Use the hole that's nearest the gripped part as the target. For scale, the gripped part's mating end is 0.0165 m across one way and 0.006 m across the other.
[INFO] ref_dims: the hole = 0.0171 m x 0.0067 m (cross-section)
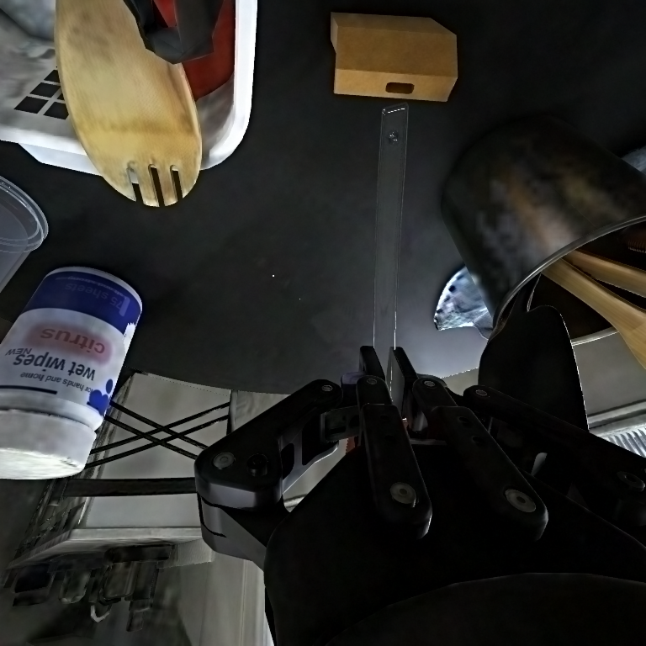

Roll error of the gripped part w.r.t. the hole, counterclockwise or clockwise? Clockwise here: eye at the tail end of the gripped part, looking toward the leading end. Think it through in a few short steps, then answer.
Across its leading end, its midline runs from (382, 109) to (408, 103)
Matched to the hole, that would run from (382, 105) to (408, 107)
So it's rolled about 23° counterclockwise
Final answer: counterclockwise
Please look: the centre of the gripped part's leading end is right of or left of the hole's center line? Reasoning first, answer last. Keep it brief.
Leading end at (395, 106), hole at (399, 88)
Gap along the axis ≈ 12.9 mm
Pushed straight in, it lands at (395, 89)
Its miss has a component of 4.3 px left
Scale that way ≈ 1.72 px/mm
Offset = 4.3 / 1.72 = 2.5 mm
Final answer: left
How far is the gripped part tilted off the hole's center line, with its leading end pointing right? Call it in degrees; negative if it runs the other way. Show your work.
Leading end at (395, 106)
50 mm back along its center line: (392, 185)
If it were straight, that would be at (394, 180)
The difference has a component of 2.1 px left
At about 1.8 px/mm, that's 2.1 / 1.8 = 1.2 mm
Its tail end leans asin(1.2 / 50) = 1° that way, so its leading end points right
Final answer: 1
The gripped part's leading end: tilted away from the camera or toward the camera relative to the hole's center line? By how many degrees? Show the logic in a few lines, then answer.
If it were straight, the gripped part would be seen about 43° from end-on
It's seen about 48° from end-on
Its tail end leans 48 - 43 = 5° away from the camera, so its leading end points toward the camera
Final answer: toward, 5 deg
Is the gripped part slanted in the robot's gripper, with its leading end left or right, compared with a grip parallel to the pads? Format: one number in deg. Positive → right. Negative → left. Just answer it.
1
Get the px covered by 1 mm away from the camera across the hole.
1.5
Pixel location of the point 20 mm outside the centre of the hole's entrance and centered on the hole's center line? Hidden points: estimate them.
(399, 115)
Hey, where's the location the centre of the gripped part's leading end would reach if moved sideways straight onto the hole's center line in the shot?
(399, 105)
